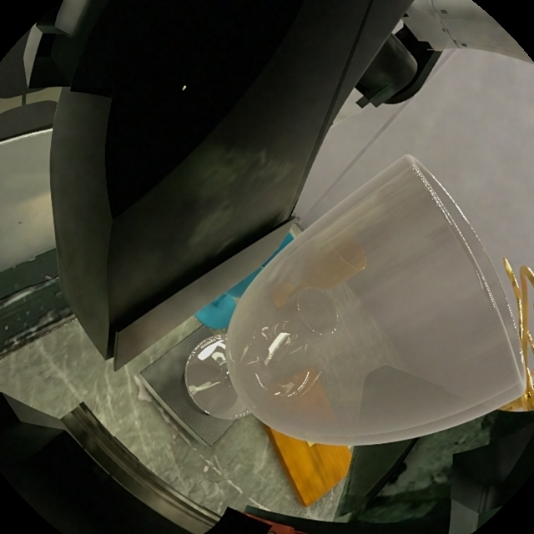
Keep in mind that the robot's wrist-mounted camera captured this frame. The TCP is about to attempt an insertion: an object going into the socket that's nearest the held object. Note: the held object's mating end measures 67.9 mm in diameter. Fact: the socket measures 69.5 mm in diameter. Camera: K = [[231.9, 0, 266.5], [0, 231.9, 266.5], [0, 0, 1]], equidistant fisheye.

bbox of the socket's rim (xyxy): [180, 357, 238, 415]

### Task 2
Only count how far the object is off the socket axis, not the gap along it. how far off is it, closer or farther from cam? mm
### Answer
closer, 14 mm

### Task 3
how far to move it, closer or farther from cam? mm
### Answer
farther, 14 mm

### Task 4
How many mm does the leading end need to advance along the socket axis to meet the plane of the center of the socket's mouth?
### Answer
Unclear at this size: roughly 84 to 113 mm. A closer look would settle it.
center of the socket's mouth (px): (210, 386)
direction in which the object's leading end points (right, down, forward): [-0.46, 0.49, 0.74]
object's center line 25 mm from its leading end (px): (240, 373)

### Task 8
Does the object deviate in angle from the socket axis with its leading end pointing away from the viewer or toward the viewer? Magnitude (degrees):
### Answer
4.3° away
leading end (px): (228, 376)
